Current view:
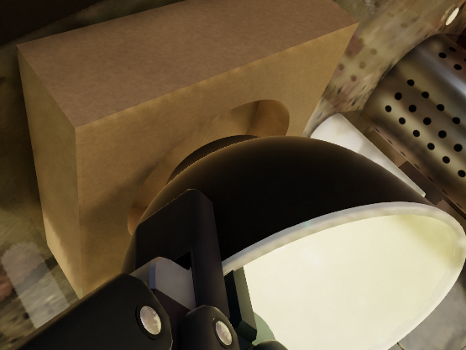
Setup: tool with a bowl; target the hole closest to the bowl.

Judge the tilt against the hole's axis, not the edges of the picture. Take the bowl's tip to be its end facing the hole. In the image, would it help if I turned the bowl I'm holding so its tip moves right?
No
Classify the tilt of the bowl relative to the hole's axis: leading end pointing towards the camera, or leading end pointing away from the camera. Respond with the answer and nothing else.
away
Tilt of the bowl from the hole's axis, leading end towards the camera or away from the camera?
away
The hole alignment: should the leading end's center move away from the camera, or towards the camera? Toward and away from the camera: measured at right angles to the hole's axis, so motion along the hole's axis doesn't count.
away
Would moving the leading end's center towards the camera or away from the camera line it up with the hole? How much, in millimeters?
21.3 mm away
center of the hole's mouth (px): (213, 175)
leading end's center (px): (225, 184)
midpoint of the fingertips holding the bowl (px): (182, 219)
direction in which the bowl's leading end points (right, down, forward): [-0.33, -0.65, 0.68]
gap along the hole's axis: 14.9 mm
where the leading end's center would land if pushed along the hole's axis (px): (203, 159)
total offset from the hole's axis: 21.3 mm
